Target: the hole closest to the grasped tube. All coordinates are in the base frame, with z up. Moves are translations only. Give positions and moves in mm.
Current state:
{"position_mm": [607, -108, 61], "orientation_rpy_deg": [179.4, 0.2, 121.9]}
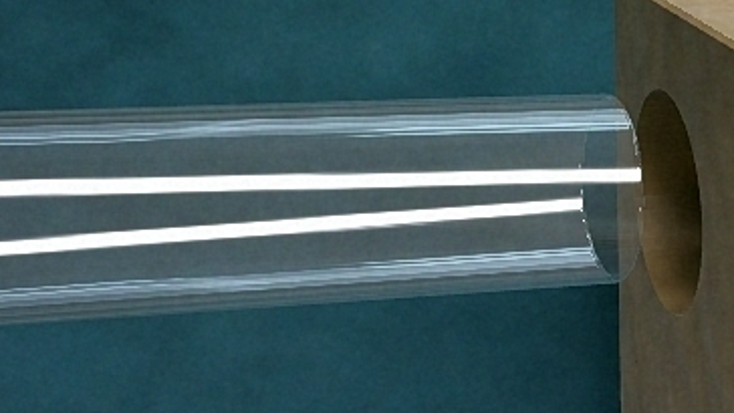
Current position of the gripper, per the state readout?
[607, -108, 61]
